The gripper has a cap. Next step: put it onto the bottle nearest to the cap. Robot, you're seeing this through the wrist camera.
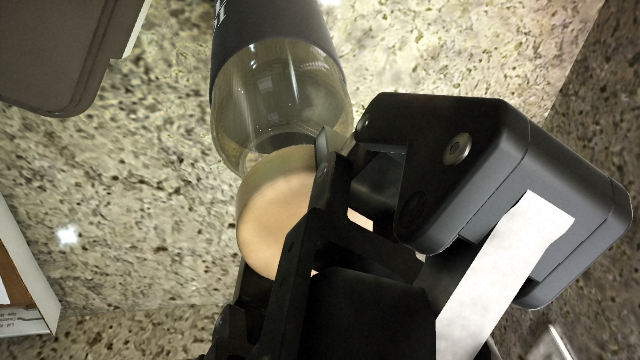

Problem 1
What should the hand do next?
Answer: Tilt the cap's rear end 3.5° left and 11.5° away from the camera, pivoting on its leading end. Shift the cap 2.5 mm left and 1.0 mm toward the camera. Then slide it straight on.
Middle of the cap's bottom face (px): (300, 201)
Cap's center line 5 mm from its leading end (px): (302, 208)
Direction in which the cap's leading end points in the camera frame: [-0.19, -0.50, 0.84]
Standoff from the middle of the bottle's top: 19.2 mm
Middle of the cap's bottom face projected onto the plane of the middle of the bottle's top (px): (294, 168)
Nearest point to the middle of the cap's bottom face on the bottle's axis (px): (293, 200)
